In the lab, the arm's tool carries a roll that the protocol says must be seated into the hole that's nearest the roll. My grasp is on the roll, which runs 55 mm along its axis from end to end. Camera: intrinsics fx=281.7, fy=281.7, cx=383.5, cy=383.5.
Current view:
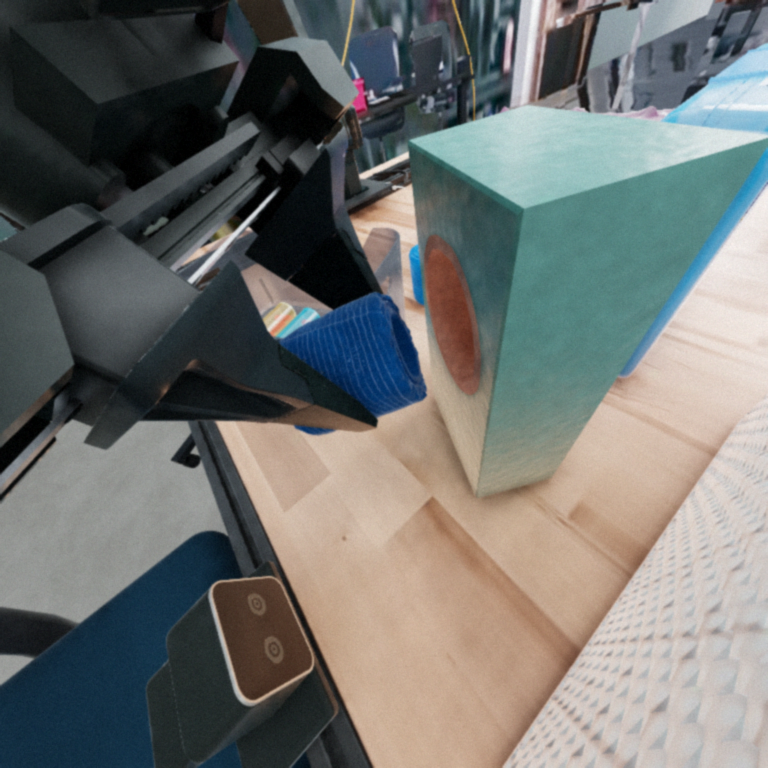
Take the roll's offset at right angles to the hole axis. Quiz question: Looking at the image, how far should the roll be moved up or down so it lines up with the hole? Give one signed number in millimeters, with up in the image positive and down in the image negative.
+5.1 mm
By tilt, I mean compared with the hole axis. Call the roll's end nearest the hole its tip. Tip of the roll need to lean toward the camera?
No
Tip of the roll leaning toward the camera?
Yes
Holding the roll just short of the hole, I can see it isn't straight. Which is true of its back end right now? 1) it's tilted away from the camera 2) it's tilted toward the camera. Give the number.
1
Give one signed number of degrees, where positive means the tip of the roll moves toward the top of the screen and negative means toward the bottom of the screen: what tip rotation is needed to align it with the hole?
-6.2
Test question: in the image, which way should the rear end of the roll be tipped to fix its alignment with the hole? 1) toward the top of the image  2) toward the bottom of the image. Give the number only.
1
